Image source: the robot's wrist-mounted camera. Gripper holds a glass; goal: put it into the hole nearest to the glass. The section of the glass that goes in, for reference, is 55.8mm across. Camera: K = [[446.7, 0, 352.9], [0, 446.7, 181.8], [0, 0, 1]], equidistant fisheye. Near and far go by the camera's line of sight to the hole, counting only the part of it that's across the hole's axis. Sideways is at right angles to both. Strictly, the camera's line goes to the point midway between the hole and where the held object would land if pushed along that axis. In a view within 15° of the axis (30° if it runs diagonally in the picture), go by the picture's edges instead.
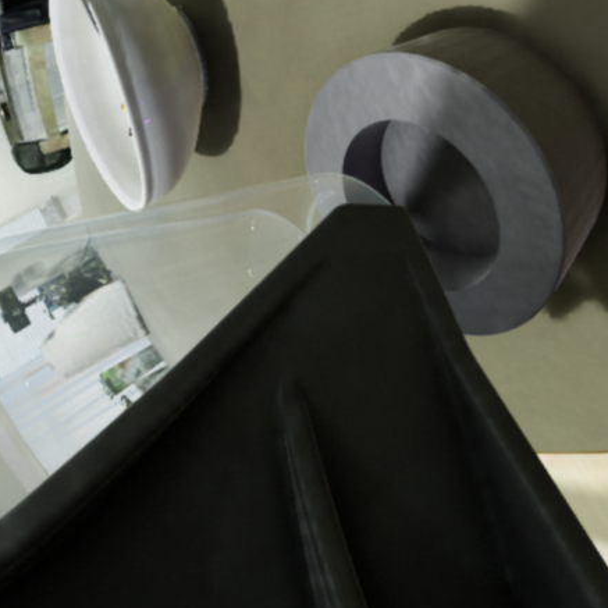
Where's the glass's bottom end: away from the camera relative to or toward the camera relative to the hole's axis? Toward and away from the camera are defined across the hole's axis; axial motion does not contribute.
Toward
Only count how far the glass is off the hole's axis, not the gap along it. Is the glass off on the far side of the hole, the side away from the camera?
No
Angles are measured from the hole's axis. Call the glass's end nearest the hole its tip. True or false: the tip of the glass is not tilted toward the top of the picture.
True
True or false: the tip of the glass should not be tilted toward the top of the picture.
False
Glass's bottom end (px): [361, 271]
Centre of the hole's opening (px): [412, 211]
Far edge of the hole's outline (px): [370, 247]
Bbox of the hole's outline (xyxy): [342, 119, 499, 291]
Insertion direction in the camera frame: [0.67, -0.42, 0.61]
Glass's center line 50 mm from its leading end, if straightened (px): [183, 406]
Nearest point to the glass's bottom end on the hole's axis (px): [336, 271]
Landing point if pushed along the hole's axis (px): [438, 207]
